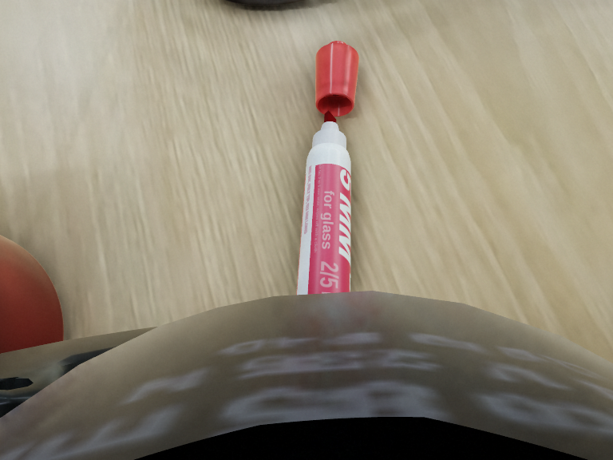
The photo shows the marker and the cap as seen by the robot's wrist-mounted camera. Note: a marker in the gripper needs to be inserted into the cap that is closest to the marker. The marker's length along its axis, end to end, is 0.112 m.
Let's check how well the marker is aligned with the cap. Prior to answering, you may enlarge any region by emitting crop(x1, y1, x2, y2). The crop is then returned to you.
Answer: crop(260, 70, 370, 180)
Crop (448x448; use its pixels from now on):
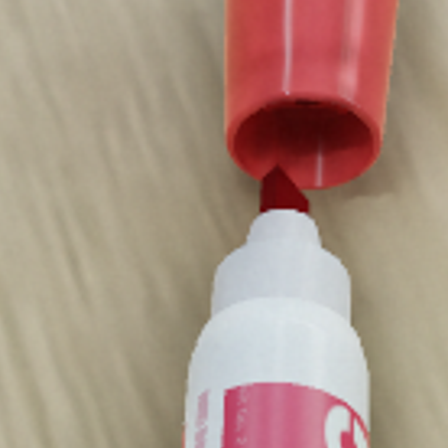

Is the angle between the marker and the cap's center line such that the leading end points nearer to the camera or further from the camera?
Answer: further

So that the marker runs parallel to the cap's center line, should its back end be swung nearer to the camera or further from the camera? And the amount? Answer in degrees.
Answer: further, 6.2°

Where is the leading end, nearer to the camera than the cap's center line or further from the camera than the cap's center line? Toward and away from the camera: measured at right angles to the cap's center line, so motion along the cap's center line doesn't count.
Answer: further

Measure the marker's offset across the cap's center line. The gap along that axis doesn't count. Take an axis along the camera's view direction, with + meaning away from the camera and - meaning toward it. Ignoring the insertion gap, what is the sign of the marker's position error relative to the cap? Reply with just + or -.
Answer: +
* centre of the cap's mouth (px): [303, 144]
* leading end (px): [279, 176]
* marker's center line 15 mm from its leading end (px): [274, 298]
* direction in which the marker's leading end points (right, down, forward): [0.05, -0.86, 0.51]
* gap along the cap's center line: 2 mm
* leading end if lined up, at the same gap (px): [302, 159]
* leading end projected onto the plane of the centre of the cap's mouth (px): [280, 161]
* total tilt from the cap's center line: 6.2°
